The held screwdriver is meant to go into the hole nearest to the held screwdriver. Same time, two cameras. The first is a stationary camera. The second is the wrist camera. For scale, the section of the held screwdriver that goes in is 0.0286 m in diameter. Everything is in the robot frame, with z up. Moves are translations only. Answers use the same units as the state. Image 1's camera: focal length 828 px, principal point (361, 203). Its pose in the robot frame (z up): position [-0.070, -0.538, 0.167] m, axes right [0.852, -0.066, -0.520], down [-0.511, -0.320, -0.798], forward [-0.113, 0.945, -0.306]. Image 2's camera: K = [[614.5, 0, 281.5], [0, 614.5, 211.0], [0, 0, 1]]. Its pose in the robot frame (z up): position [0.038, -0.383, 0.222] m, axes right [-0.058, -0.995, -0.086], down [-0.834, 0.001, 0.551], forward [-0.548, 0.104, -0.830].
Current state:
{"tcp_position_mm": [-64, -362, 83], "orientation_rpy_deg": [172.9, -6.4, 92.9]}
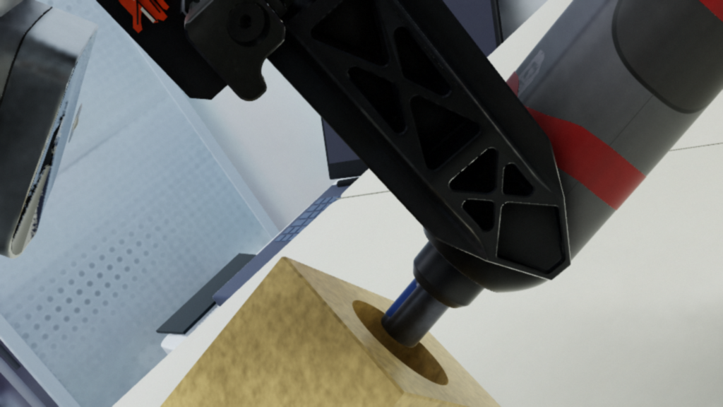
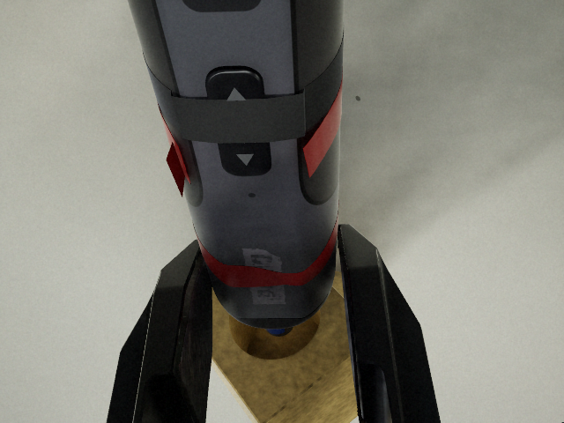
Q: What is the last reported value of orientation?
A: [172.9, -6.4, 92.9]
